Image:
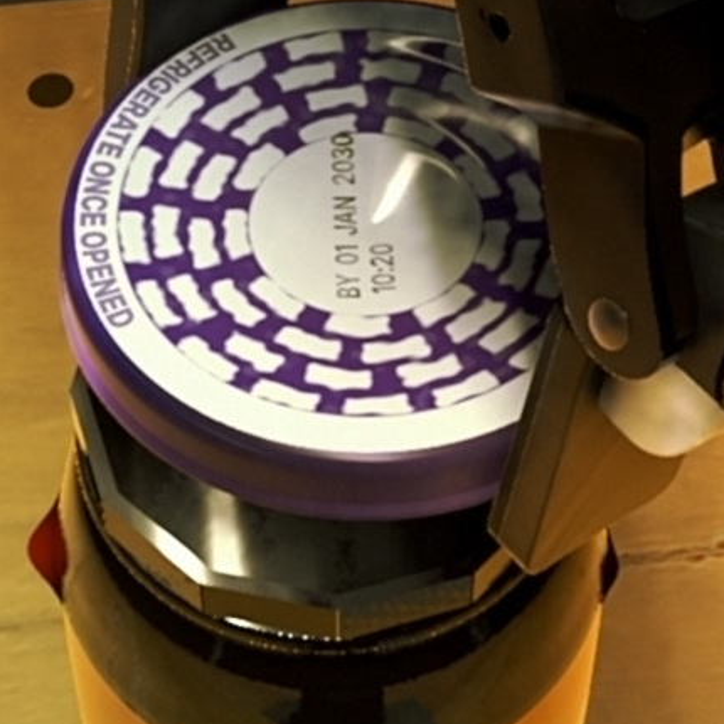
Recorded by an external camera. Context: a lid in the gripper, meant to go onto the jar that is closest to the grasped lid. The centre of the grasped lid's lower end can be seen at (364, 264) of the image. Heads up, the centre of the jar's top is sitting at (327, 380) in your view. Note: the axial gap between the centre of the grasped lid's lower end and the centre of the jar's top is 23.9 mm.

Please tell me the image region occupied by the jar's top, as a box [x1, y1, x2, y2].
[73, 181, 580, 606]
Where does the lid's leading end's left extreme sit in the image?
(60, 263)
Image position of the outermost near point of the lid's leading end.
(364, 524)
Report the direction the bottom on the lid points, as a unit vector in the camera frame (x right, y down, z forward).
[0.02, 0.62, 0.79]
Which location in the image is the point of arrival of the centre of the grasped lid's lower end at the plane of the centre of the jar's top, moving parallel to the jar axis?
(362, 385)
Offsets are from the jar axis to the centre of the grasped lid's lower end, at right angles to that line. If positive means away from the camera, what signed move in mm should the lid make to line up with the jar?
+0.6 mm
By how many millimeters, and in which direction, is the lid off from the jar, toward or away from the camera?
0.6 mm toward the camera
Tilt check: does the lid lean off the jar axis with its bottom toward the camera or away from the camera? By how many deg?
toward, 2°
